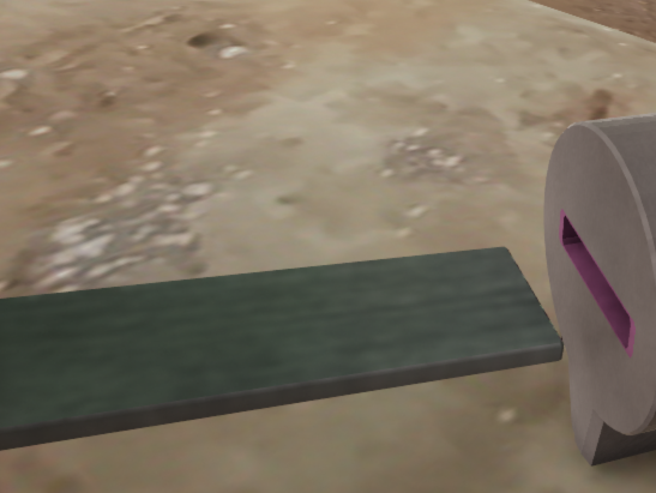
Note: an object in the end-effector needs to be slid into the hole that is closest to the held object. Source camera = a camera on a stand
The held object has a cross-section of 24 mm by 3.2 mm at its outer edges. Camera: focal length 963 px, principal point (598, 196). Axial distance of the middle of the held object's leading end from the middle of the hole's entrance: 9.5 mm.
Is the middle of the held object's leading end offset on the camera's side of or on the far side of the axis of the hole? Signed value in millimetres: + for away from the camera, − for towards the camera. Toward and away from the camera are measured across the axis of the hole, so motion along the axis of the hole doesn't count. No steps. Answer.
0.0
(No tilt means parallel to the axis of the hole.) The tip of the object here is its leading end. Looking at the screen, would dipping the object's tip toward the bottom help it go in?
No
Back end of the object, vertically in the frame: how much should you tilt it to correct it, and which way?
2.7°, down
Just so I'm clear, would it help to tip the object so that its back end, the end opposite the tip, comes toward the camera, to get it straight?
No
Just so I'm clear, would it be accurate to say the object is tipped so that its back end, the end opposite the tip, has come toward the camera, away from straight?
Yes
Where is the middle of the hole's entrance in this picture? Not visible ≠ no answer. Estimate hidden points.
(593, 278)
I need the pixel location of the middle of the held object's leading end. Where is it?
(533, 299)
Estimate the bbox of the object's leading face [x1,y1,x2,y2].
[504, 244, 566, 362]
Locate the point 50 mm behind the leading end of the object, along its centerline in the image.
(145, 350)
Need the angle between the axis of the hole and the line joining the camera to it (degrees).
70.6°
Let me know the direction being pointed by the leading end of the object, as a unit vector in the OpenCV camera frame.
[0.90, -0.08, 0.42]
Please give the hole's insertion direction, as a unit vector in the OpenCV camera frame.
[0.93, -0.13, 0.35]
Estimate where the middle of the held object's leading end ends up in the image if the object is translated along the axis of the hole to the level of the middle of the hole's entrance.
(595, 288)
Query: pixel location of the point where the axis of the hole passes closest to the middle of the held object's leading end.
(531, 289)
